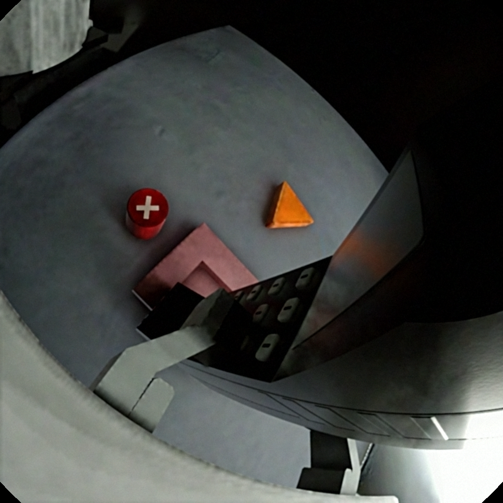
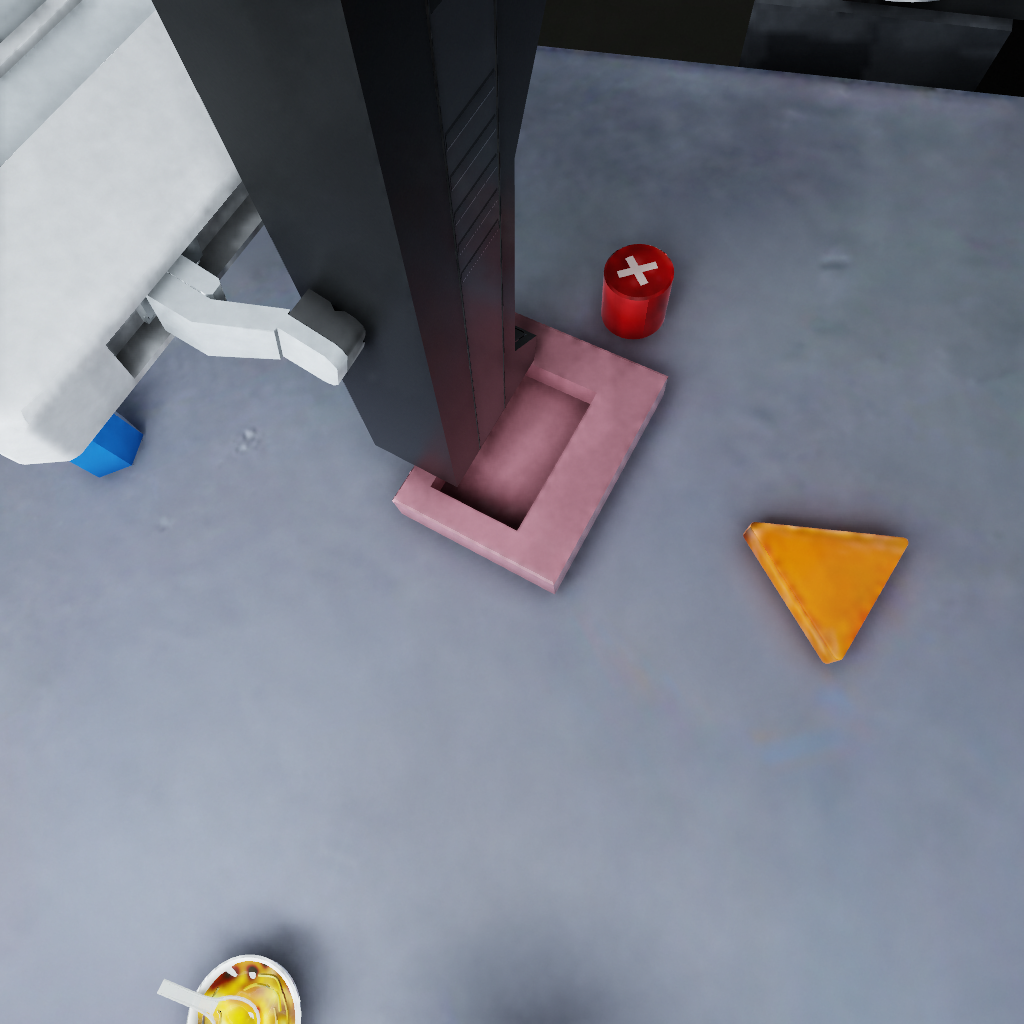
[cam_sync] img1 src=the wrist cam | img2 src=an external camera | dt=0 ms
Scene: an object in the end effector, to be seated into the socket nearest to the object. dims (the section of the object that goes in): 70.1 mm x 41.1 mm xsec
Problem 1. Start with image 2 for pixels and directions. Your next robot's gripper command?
Tilt the object's back end 4° left and 3° to the far side, pivoting on its leading end. Move the object 20.2 mm right and 23.6 mm to the near side. Then slide it straight in.
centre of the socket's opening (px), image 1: [217, 311]
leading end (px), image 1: [190, 340]
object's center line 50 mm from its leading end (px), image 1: [219, 342]
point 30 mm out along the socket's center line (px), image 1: [234, 311]
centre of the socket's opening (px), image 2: [514, 438]
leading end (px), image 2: [456, 401]
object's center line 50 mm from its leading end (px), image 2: [445, 337]
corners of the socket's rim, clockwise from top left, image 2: [512, 355], [597, 392], [517, 531], [430, 486]
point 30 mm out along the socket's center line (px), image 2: [508, 405]
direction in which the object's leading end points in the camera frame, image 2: [0.00, 0.30, 0.95]
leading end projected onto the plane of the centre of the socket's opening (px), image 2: [457, 405]
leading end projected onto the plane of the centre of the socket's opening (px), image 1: [189, 339]
